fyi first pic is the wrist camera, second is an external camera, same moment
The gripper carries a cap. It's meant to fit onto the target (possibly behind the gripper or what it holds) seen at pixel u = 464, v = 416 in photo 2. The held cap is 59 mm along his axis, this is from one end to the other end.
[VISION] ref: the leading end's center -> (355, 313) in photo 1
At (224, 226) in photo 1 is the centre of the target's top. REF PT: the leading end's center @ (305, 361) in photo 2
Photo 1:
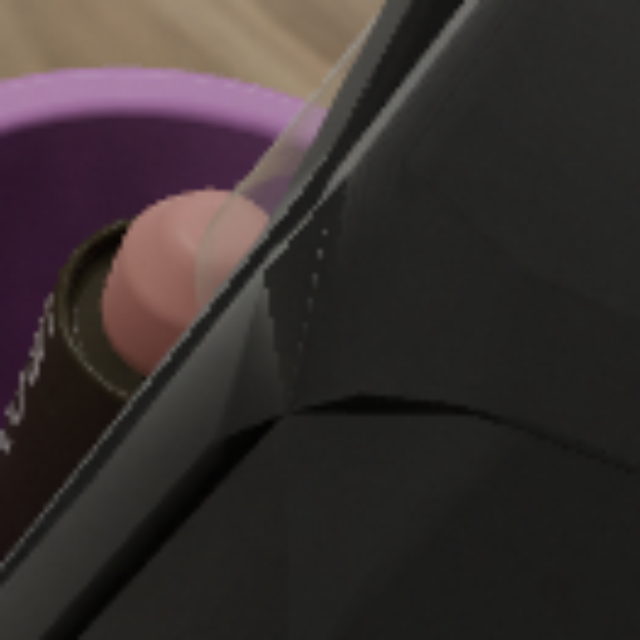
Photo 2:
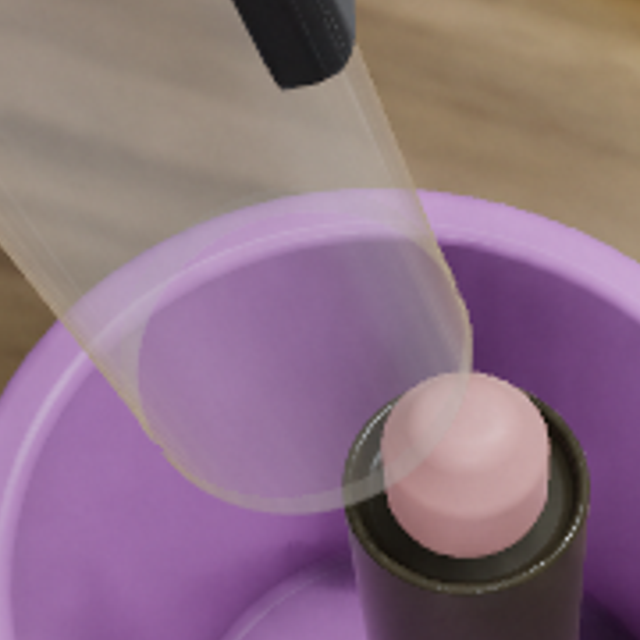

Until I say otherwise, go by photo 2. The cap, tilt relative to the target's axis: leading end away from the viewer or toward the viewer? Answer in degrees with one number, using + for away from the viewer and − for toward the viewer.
1.5

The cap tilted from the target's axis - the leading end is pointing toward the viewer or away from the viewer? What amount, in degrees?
away, 1.5°

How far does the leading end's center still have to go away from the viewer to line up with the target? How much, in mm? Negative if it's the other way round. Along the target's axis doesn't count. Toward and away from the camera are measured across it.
-3.4

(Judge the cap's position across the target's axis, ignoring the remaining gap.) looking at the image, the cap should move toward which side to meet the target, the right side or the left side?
the right side

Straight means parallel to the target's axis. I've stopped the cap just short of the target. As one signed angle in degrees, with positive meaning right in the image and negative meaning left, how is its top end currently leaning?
-9.6°

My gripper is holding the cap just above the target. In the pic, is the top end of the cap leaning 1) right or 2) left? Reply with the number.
2

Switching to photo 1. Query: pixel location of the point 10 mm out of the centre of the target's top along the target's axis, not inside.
(268, 130)

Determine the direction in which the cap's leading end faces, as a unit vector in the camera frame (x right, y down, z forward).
[-0.51, 0.54, 0.67]

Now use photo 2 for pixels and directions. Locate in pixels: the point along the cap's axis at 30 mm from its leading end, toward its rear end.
(134, 85)

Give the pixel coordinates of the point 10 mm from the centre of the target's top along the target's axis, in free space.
(459, 337)

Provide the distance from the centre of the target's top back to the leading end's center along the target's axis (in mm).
1.7 mm

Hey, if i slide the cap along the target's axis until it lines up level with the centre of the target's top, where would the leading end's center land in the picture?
(308, 374)

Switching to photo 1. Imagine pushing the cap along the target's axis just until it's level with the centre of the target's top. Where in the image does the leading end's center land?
(346, 328)
